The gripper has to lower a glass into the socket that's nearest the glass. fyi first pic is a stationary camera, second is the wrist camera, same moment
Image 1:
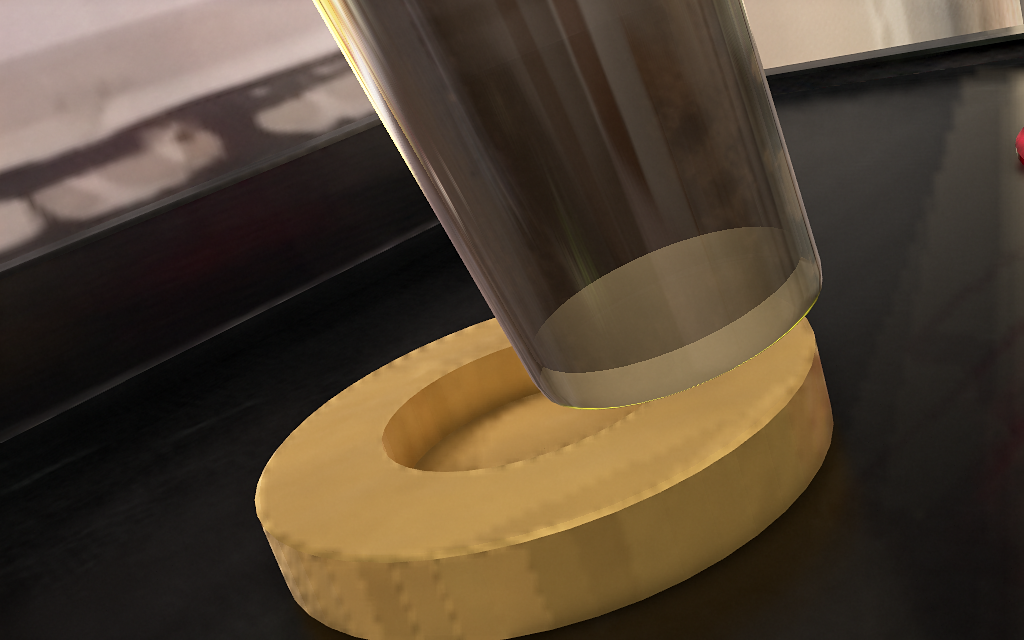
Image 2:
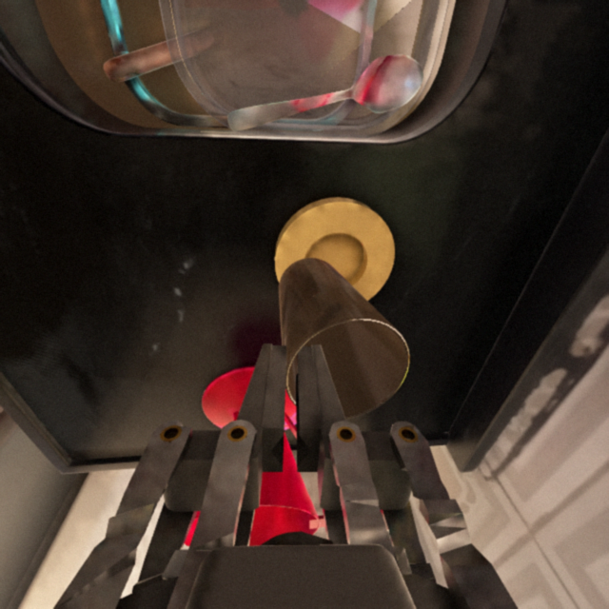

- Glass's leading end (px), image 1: (677, 330)
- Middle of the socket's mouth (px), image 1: (526, 392)
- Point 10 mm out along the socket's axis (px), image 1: (509, 341)
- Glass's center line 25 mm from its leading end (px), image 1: (620, 199)
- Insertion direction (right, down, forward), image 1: [0.30, 0.91, 0.30]
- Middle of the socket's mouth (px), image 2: (335, 264)
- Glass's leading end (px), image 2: (308, 286)
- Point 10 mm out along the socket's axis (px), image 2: (337, 269)
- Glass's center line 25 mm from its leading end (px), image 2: (314, 299)
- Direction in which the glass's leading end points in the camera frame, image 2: [-0.17, -0.45, 0.88]
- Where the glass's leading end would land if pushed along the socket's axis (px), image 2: (308, 283)
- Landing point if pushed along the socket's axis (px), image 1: (684, 355)

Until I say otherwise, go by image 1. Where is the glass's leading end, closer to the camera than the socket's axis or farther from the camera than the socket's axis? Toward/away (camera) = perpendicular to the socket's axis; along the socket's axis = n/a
Closer

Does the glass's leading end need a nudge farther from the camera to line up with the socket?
Yes

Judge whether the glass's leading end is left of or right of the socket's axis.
Right

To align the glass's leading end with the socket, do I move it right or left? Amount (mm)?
28.2 mm left

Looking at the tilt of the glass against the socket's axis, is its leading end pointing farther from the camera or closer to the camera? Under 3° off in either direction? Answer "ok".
ok

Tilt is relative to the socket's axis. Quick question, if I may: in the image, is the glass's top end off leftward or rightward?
It is off 8° leftward.

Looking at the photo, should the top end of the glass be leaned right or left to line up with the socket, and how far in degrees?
Right, 8°

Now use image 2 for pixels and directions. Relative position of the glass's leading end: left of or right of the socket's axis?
Left

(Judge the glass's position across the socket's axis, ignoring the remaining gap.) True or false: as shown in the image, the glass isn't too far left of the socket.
False
